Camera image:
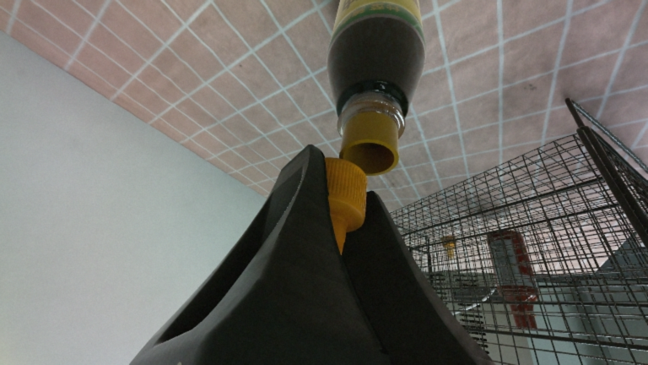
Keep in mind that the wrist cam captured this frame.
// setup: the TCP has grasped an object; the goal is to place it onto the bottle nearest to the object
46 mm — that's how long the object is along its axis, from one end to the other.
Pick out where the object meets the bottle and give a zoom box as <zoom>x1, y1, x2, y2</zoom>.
<zoom>210, 70, 400, 260</zoom>
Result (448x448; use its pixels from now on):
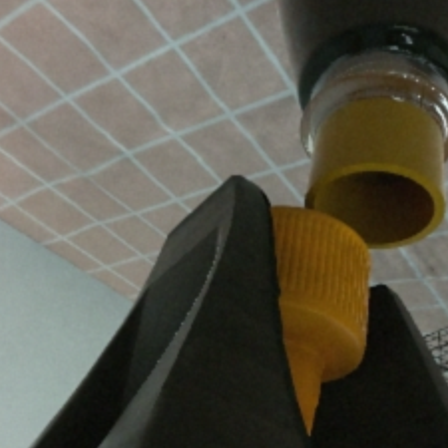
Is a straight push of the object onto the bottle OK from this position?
No. Tilt the object's rear end 6° to the far side, pivoting on its leading end. Shift the object 14.5 mm right and 9.5 mm to the near side. Then slide it straight on.
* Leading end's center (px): (289, 259)
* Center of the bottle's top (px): (373, 210)
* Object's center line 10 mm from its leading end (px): (284, 302)
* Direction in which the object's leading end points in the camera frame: [0.13, -0.79, 0.60]
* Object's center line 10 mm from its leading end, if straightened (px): (283, 305)
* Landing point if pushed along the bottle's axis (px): (293, 232)
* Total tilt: 6°
